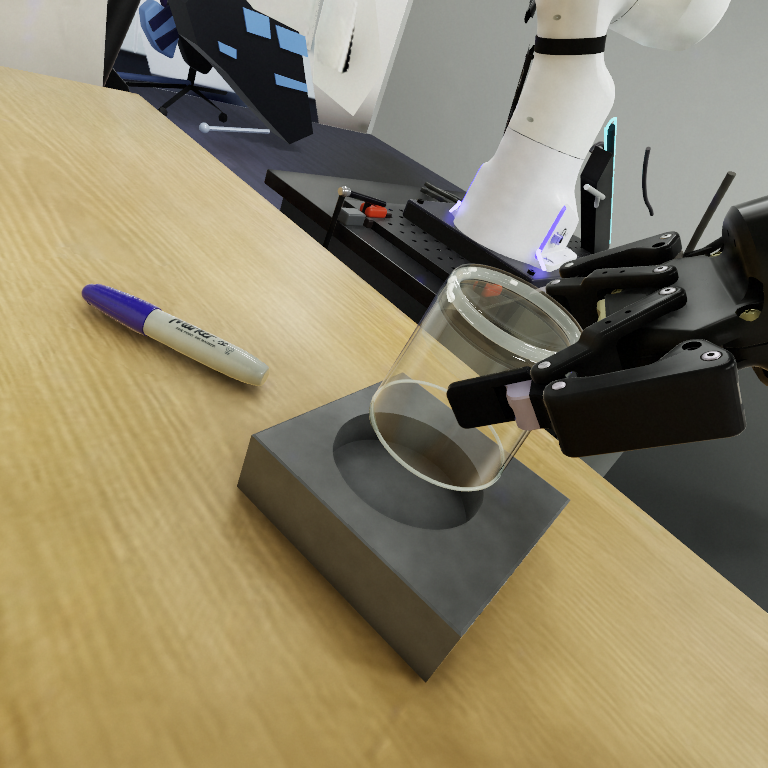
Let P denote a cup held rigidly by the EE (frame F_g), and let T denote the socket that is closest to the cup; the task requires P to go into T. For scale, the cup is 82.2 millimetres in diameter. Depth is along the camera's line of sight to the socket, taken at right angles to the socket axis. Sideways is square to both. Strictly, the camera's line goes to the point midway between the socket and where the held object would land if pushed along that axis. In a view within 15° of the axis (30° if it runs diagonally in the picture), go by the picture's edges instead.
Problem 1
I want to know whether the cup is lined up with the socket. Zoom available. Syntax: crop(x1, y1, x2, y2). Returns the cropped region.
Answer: crop(180, 230, 580, 630)
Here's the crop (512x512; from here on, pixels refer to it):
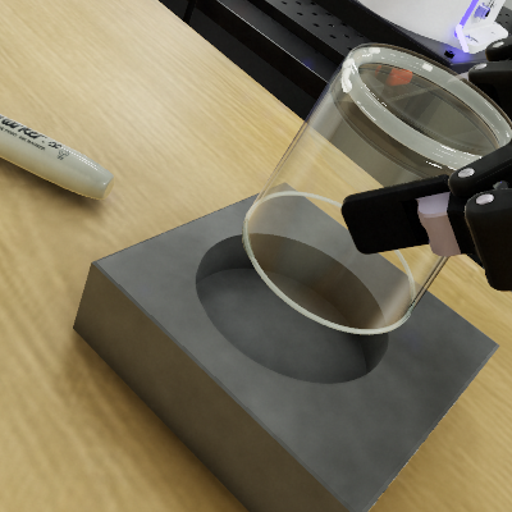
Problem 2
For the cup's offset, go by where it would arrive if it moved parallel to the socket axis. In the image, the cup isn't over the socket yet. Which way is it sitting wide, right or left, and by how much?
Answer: Right, 5 mm
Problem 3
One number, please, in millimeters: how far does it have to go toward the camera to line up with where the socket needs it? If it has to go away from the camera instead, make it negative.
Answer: +19 mm
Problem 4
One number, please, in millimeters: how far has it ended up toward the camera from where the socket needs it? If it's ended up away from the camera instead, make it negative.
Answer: -19 mm
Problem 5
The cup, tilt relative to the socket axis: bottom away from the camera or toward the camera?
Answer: away
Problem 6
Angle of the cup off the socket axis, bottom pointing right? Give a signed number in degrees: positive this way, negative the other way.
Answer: -4
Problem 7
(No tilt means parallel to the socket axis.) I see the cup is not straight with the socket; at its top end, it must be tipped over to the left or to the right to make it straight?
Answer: It must be tipped to the left.
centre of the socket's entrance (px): x=294, y=301
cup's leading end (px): x=329, y=260
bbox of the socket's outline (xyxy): [195, 233, 388, 383]
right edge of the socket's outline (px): x=386, y=351
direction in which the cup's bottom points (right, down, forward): [-0.39, 0.73, 0.57]
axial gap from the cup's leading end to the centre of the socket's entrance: 14 mm
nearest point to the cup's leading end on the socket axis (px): x=306, y=277
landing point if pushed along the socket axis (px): x=317, y=283
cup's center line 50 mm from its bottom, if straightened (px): x=378, y=167
